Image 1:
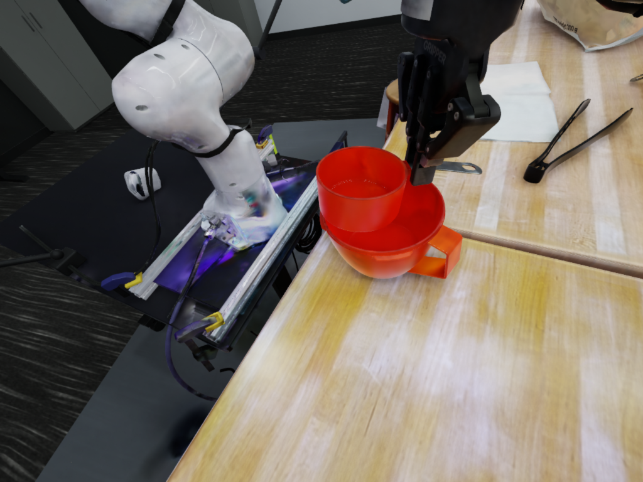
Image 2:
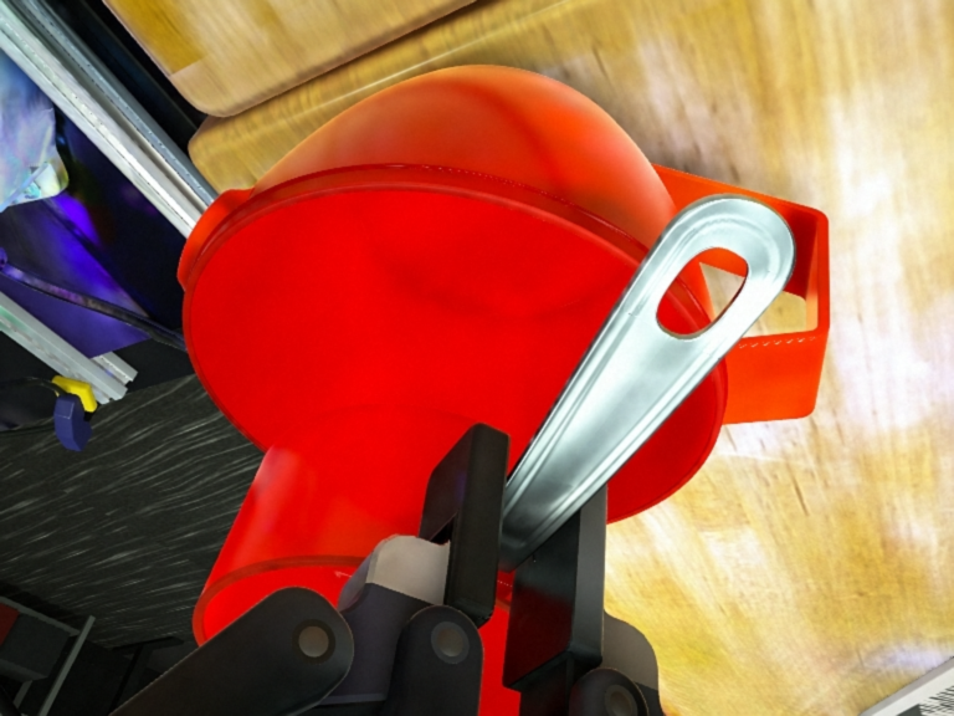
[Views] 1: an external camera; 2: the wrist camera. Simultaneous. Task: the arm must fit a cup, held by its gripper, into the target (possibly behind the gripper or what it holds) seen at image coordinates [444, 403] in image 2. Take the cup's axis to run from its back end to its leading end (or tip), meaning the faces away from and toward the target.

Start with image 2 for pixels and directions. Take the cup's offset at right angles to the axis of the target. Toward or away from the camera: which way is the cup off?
Away from the camera
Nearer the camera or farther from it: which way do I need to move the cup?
Nearer the camera.
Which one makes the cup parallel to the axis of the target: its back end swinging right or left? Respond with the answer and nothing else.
Left
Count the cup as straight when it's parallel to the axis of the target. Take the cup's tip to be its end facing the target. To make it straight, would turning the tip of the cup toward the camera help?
Yes
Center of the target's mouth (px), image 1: [380, 204]
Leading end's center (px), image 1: [358, 204]
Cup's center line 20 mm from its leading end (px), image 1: [359, 189]
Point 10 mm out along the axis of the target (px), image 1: [380, 198]
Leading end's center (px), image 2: [418, 510]
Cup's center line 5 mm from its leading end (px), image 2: [414, 525]
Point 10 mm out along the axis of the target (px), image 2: [436, 435]
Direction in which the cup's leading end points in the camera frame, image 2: [0.12, -0.67, 0.73]
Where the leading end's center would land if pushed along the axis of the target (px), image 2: [431, 459]
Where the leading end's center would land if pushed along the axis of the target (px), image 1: [359, 215]
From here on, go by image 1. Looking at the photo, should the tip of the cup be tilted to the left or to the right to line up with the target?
To the right.
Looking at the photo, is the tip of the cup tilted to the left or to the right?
To the left.
